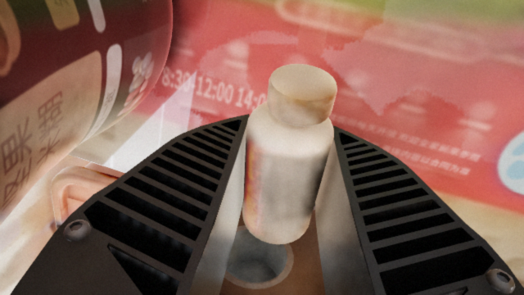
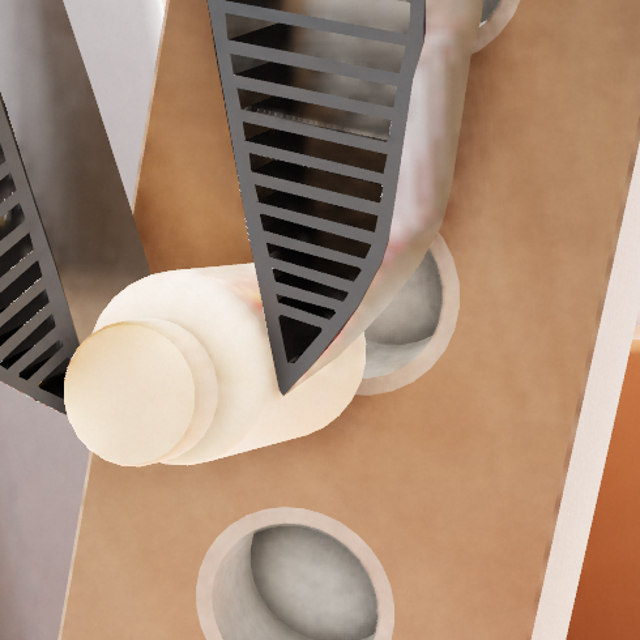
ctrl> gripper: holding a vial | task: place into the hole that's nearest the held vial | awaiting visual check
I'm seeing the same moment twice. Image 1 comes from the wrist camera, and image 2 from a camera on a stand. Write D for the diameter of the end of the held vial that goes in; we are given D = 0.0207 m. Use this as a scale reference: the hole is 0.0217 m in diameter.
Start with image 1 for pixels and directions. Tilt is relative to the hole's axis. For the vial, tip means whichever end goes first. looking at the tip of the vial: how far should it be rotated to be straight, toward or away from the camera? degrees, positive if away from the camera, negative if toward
-11°
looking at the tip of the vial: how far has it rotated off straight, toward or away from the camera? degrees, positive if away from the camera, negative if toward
+11°
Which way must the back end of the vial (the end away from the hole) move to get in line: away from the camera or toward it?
Away from the camera
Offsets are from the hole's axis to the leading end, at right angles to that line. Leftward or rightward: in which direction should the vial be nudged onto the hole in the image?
Leftward
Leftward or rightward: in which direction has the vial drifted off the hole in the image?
Rightward
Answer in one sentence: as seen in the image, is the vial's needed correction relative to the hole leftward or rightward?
Its needed correction is leftward.
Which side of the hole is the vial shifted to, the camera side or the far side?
The far side, 2.6 mm.
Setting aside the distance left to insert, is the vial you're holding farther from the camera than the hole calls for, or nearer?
Farther
